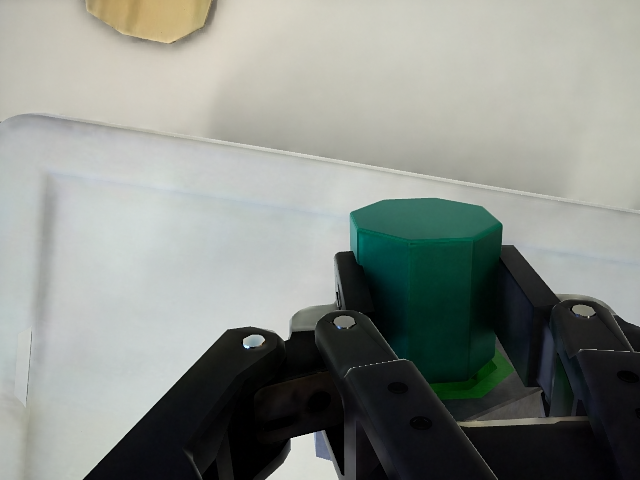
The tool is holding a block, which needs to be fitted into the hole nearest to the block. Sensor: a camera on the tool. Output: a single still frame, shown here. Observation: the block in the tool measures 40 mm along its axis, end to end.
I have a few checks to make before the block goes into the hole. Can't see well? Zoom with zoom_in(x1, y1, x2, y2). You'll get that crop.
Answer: zoom_in(250, 150, 540, 440)
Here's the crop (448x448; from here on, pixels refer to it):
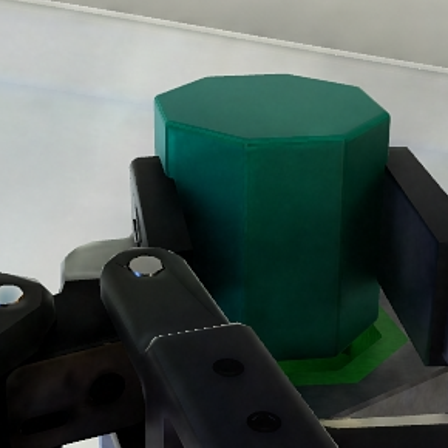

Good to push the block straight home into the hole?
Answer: No. Swing the block's tail end 5 degrees further from the camera, pivoting on its leading end. Move the block 1.7 mm nearer to the camera. Then slide it straight in.
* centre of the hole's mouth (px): (262, 320)
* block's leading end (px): (263, 307)
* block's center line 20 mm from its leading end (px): (266, 209)
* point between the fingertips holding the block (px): (264, 196)
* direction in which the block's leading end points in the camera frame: [0.03, 0.94, 0.34]
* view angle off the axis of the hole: 65 degrees
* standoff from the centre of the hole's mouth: 1.9 mm
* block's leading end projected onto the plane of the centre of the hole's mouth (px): (263, 317)
